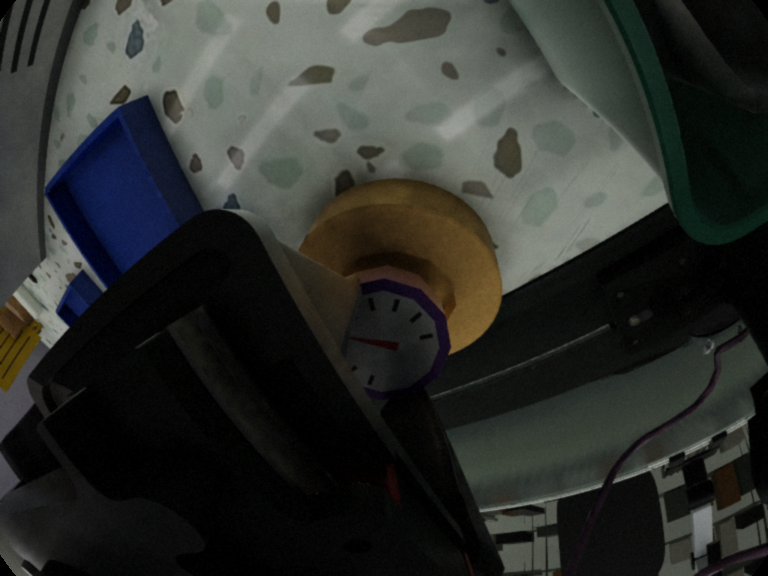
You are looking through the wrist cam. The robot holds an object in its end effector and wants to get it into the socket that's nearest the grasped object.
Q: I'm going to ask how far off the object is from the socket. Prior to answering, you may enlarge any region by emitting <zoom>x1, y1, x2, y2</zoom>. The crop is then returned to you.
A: <zoom>260, 190, 470, 400</zoom>
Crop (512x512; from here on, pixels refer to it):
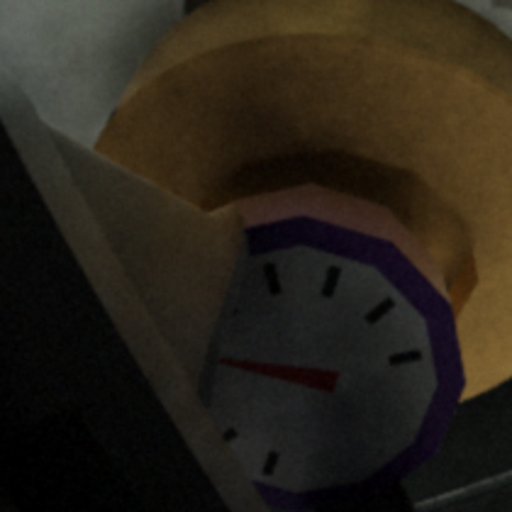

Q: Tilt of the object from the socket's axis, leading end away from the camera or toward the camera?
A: away

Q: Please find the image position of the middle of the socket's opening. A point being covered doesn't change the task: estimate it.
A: [328, 270]

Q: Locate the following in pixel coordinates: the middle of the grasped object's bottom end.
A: [306, 324]

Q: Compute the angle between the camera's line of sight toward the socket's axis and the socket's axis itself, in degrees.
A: 45 deg

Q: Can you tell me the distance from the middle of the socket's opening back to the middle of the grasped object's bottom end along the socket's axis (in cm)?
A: 1.3 cm

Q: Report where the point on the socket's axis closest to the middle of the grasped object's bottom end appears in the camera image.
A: [320, 325]

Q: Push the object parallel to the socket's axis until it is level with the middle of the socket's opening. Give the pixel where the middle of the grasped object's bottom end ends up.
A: [315, 269]

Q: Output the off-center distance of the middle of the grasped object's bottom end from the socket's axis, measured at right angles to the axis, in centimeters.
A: 0.2 cm

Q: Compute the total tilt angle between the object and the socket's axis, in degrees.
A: 26 deg
